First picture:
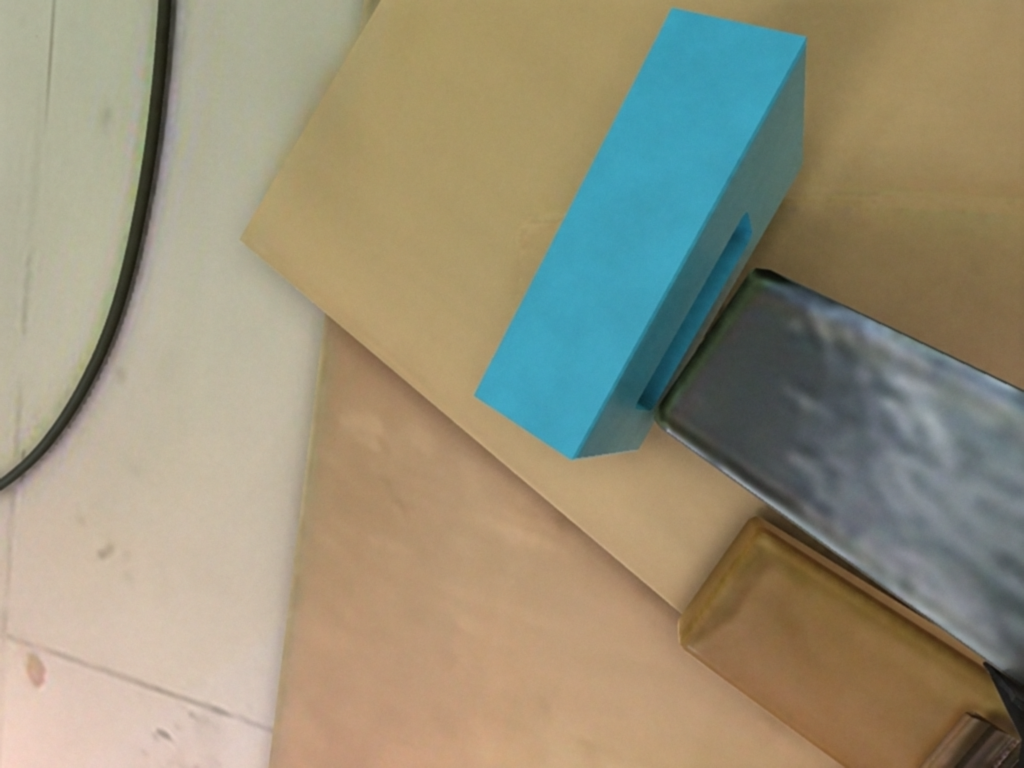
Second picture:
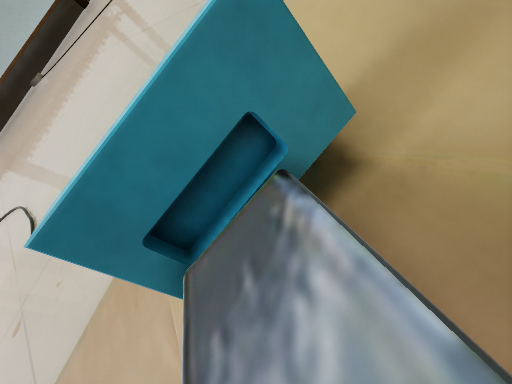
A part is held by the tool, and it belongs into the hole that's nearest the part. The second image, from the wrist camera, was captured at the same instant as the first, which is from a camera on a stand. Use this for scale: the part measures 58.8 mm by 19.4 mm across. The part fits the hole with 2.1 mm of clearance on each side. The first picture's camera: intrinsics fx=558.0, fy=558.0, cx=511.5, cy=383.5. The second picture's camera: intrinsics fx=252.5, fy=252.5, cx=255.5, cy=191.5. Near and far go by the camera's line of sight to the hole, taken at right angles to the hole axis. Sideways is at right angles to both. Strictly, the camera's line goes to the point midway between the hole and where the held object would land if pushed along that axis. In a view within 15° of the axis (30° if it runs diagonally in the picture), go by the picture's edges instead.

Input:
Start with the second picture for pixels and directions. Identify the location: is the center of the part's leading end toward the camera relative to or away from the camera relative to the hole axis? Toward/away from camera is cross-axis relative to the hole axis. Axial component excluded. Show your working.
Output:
The second picture: leading end at (245, 230), hole at (217, 194)
The first picture: leading end at (705, 348), hole at (695, 319)
Let g be the gap along the axis, d the offset away from the second picture's camera, and s the offset to the right in the second picture
s ≈ 1.6 mm
In the second picture it looks 18.3 mm out along the axis: 0.48 g + 0.88 d - 0.02 s = 18.3
In the first picture it looks 7.5 mm out along the axis: 0.98 g + 0.19 d + 0.1 s = 7.5
Solving: g = 3.9 mm, d = 18.7 mm
=> away
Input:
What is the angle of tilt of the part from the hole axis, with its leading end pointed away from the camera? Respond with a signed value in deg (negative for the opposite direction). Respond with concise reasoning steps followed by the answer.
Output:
If it were straight, the part would be seen about 39° from end-on
It's seen about 35° from end-on
Its tail end leans 39 - 35 = 4° toward the camera, so its leading end points away from the camera
=> 4
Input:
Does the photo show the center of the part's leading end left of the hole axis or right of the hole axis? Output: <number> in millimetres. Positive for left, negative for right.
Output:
-1.6
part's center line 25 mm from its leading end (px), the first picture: (775, 389)
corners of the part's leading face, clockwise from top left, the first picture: (752, 264), (762, 280), (665, 420), (648, 417)
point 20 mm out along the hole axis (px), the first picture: (758, 349)
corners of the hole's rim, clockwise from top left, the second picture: (250, 107), (290, 148), (191, 267), (138, 244)
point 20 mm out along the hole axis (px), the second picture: (233, 221)
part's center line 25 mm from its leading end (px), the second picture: (261, 273)
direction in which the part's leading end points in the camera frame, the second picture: [-0.24, -0.40, 0.88]
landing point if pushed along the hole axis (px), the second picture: (242, 226)
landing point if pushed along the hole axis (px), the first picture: (695, 343)
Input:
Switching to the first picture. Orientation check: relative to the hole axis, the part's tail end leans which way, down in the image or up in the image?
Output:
down
